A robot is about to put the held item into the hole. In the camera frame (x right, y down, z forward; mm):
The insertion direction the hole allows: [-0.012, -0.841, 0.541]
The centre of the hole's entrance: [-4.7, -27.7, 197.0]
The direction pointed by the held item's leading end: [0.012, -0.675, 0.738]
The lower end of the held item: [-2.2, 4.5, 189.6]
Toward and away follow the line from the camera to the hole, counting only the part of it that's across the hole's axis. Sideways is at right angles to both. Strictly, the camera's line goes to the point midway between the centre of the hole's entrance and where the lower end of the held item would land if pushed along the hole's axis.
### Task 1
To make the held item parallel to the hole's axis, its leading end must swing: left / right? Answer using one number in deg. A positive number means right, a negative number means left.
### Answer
-2
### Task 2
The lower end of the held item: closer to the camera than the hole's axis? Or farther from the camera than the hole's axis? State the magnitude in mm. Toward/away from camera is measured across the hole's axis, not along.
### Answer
Farther, 11.1 mm
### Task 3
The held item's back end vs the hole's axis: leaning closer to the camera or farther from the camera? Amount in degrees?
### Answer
Closer, 15°
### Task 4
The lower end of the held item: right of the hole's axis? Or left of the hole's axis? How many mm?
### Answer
Right, 2.3 mm
